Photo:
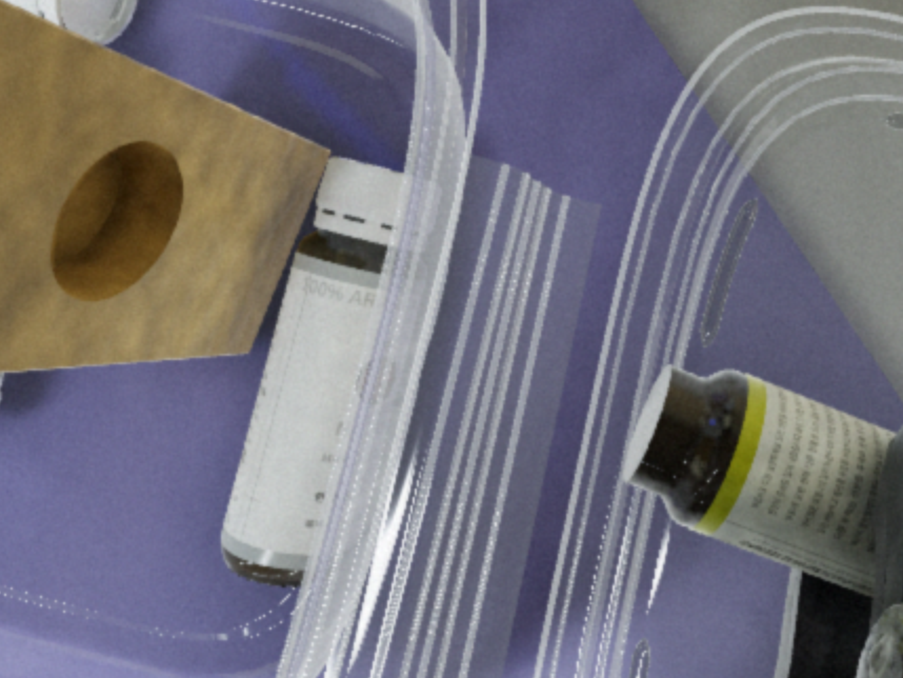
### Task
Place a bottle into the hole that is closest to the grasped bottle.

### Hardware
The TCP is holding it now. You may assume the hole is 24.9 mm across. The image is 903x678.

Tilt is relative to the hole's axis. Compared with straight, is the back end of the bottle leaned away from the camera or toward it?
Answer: Away from the camera
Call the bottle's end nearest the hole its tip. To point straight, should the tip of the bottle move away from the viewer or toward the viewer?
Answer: away
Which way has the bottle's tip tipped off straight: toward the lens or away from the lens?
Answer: Toward the lens, by 9°.
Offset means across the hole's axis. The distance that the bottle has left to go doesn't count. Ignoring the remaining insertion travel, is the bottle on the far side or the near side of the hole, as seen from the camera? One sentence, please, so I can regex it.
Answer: It is on the far side.
